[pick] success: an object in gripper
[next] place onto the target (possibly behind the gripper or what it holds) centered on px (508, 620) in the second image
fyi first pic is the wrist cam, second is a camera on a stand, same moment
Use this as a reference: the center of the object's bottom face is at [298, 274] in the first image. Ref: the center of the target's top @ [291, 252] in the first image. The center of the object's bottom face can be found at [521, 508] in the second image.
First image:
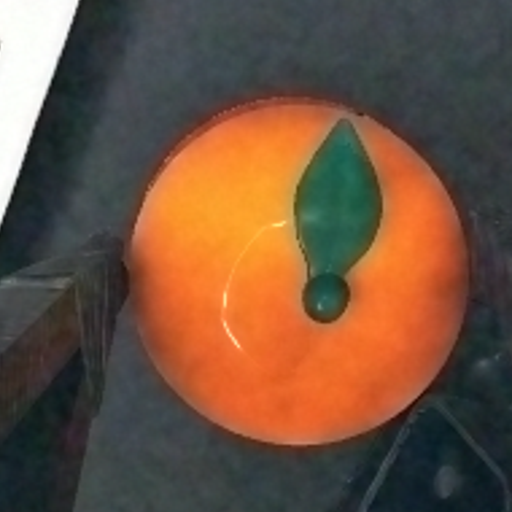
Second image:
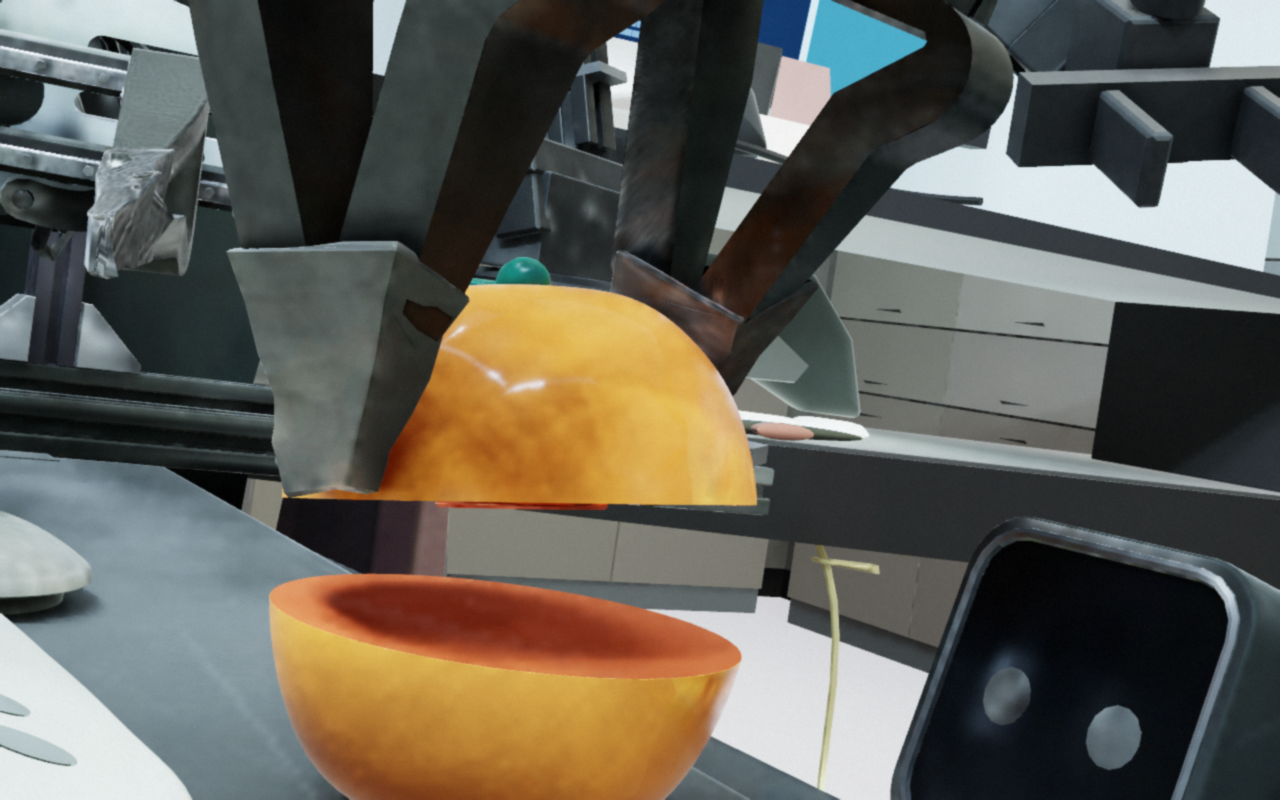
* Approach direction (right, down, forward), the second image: [-0.14, 0.99, 0.04]

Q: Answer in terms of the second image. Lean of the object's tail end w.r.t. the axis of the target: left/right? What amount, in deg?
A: 7 deg left

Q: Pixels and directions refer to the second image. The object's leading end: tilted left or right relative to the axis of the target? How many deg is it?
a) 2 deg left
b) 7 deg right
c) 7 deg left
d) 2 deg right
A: b
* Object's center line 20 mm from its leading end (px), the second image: [524, 351]
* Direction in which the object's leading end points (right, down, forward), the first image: [-0.10, -0.10, 0.99]
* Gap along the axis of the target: 14.4 mm

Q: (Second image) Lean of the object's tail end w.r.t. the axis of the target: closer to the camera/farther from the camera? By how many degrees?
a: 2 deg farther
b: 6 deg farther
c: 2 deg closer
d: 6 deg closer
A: b

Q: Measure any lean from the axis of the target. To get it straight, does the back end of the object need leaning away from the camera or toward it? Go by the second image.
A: Toward the camera
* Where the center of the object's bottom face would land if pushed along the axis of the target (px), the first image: [291, 250]
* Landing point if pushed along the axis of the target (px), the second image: [505, 619]
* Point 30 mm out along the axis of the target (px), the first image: [307, 307]

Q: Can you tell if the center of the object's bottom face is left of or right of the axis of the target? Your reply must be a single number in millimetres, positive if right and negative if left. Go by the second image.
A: -0.3
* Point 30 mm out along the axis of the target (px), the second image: [541, 387]
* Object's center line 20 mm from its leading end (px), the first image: [311, 295]

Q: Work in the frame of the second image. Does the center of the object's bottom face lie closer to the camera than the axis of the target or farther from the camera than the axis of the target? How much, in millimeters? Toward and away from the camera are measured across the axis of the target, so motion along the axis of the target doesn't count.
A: 0.2 mm farther
